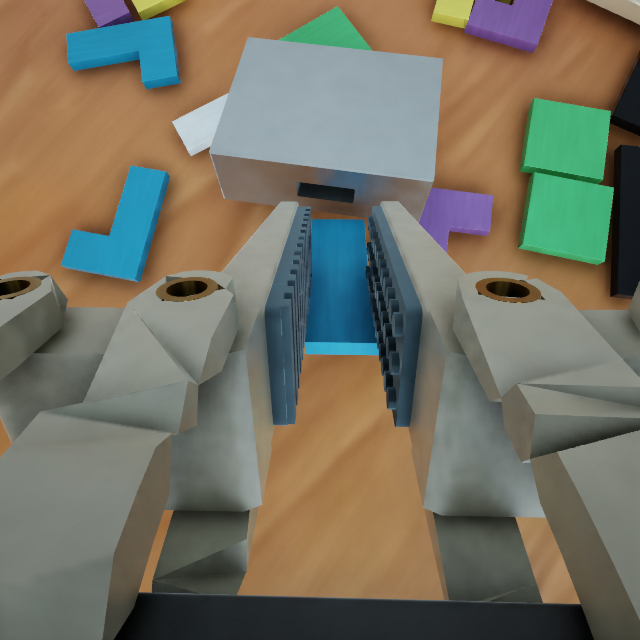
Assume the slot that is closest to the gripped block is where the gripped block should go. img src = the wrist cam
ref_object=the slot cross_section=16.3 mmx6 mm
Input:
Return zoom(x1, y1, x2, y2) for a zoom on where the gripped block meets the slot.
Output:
zoom(180, 130, 450, 400)
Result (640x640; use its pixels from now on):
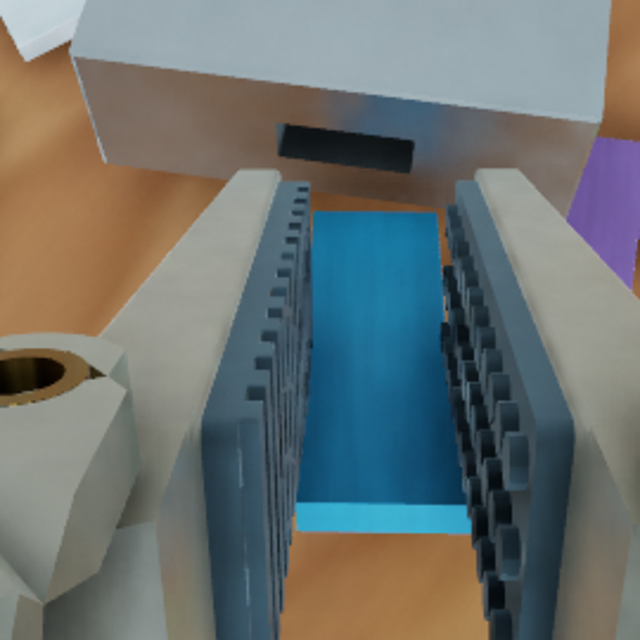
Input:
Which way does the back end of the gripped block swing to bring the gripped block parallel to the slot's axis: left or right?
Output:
left
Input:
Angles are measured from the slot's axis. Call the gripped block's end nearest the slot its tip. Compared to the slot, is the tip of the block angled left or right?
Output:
Left.
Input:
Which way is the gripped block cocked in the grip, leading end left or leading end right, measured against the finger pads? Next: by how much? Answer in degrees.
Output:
0°
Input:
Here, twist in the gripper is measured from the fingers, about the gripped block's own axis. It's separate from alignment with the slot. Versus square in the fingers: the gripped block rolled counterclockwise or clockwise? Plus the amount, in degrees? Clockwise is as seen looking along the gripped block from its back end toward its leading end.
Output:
clockwise, 1°
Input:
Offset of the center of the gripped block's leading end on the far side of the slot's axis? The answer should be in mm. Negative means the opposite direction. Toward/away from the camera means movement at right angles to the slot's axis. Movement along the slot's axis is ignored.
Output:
5.6
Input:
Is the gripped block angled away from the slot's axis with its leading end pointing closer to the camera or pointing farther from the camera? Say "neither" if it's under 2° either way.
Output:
farther
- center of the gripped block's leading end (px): [374, 226]
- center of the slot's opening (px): [344, 148]
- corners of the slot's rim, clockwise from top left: [275, 122], [414, 140], [410, 174], [277, 156]
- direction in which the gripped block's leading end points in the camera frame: [0.02, -0.74, 0.67]
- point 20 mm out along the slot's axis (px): [316, 292]
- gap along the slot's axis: 6.0 mm
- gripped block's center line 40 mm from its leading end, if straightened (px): [320, 538]
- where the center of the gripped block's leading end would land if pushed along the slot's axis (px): [381, 186]
